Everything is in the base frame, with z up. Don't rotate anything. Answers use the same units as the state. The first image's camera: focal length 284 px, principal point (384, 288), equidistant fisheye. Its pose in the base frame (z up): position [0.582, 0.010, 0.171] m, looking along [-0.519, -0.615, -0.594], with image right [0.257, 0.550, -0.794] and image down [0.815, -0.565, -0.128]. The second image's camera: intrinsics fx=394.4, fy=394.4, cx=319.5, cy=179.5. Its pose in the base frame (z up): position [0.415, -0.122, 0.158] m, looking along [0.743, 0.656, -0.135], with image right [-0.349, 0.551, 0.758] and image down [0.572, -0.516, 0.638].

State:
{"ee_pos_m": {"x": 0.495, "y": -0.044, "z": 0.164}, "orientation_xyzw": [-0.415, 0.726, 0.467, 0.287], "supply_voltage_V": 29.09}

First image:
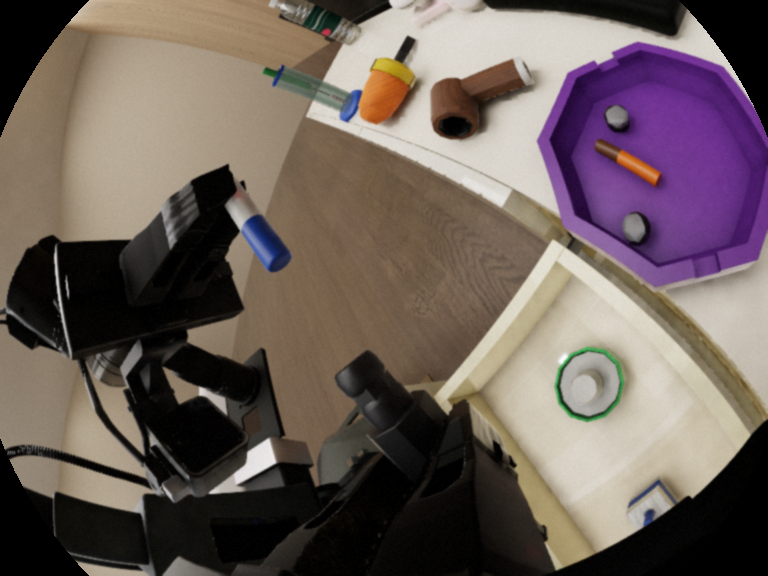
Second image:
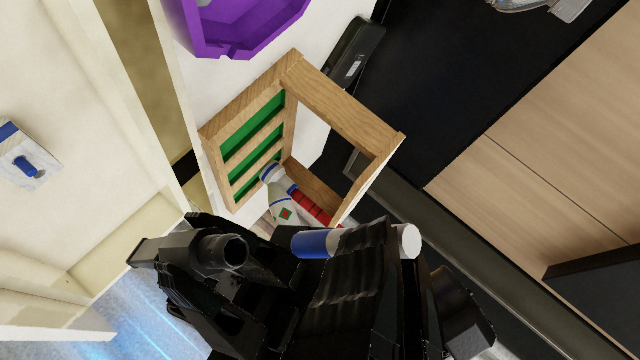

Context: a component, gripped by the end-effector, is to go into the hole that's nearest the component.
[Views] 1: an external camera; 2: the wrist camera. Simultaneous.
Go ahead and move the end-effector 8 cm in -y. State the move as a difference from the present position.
{"x": 0.000, "y": -0.080, "z": 0.000}
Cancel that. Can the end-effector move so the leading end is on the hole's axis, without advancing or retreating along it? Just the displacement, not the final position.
{"x": 0.000, "y": -0.003, "z": 0.000}
